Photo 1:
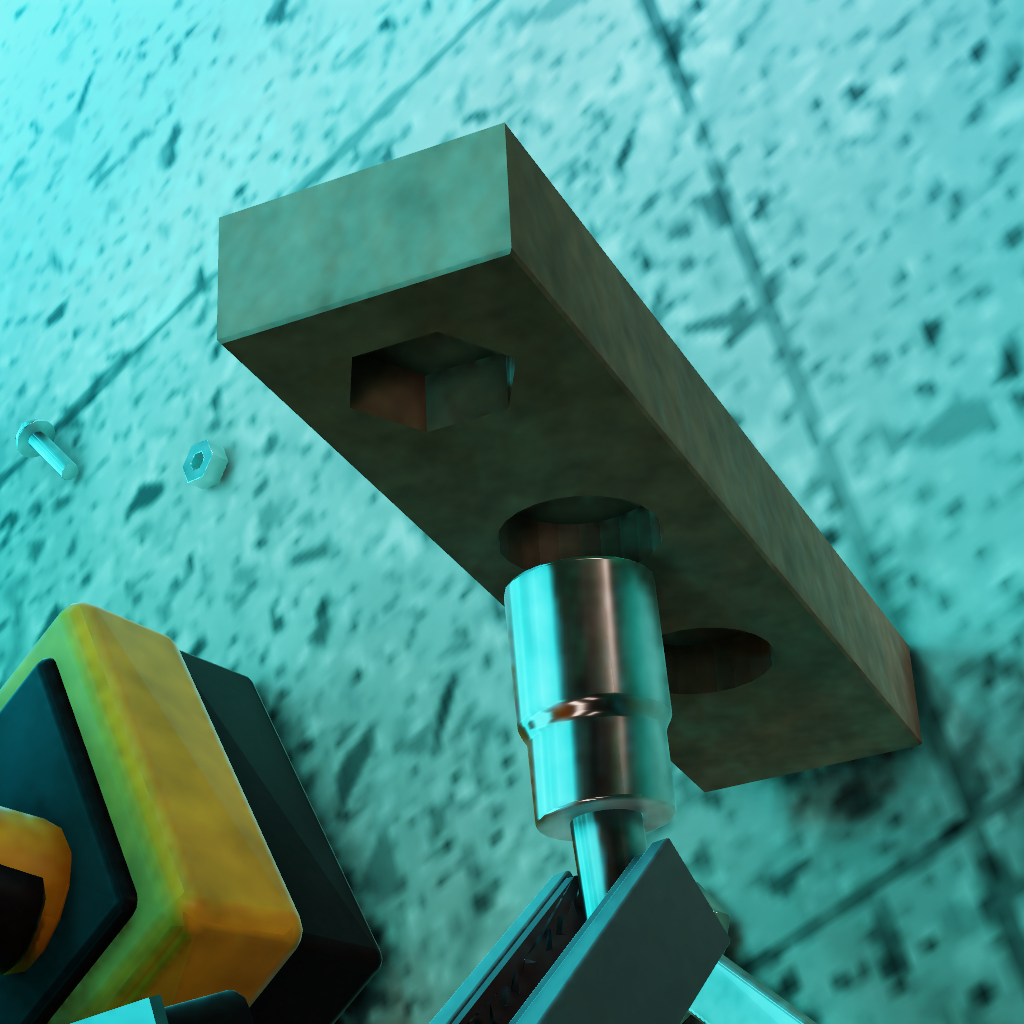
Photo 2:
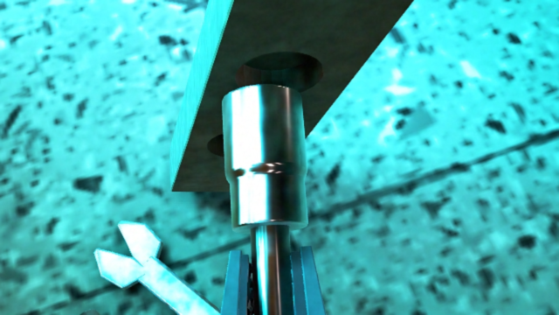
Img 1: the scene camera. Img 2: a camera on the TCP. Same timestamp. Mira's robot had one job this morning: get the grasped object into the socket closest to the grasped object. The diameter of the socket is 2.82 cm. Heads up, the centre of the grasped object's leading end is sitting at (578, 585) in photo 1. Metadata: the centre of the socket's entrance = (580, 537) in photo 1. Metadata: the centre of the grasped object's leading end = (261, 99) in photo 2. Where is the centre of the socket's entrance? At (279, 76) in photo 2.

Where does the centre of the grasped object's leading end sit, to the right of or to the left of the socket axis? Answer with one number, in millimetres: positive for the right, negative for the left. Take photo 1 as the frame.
-1
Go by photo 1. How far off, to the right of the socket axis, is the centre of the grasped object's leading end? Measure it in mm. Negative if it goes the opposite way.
-1
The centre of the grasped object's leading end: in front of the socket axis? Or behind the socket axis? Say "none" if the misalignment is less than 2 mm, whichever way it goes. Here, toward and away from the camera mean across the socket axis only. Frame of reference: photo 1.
Behind
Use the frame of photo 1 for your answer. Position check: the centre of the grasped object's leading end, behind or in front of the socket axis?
Behind
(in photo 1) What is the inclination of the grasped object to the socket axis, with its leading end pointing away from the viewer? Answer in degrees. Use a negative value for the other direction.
-5
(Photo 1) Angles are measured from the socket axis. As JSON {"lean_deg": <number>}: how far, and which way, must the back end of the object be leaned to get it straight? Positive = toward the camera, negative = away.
{"lean_deg": 5}
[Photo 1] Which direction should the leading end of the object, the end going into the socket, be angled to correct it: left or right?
right
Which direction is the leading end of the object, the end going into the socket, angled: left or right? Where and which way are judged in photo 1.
left
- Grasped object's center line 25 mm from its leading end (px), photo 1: (595, 722)
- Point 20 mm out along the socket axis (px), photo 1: (587, 643)
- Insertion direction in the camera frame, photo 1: [-0.04, -0.87, 0.49]
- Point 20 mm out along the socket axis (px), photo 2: (285, 133)
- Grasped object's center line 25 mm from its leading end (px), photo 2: (266, 173)
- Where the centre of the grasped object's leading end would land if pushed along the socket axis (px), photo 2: (260, 87)
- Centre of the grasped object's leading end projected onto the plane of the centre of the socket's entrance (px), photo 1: (577, 563)
